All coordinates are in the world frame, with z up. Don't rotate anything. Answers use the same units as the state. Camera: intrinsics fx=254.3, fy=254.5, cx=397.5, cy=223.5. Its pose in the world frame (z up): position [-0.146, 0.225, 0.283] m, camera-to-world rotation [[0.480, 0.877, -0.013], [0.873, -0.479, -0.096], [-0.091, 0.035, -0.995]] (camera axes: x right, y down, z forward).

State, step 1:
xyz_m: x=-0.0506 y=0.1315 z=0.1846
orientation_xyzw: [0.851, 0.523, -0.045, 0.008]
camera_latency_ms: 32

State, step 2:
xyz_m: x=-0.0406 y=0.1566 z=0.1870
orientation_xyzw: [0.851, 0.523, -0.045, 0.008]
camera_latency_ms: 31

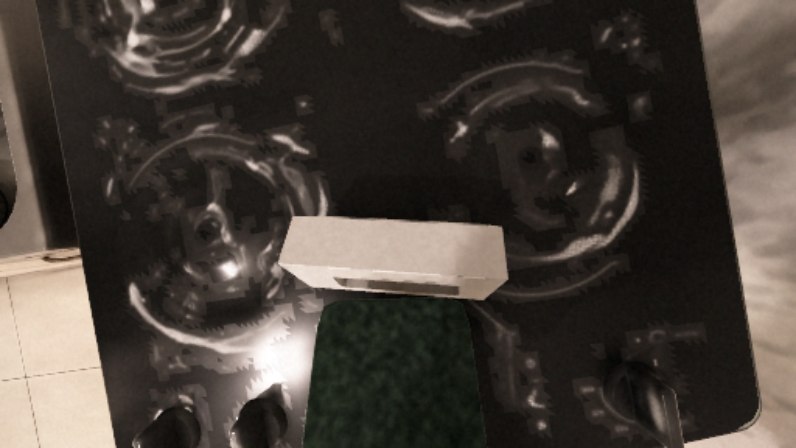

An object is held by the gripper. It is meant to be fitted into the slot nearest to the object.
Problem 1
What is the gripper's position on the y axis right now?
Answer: 0.1566
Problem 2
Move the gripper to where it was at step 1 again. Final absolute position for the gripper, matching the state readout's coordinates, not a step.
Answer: x=-0.0506 y=0.1315 z=0.1846
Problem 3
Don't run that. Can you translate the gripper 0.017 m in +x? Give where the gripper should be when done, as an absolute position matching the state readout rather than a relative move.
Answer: x=-0.0236 y=0.1566 z=0.1870
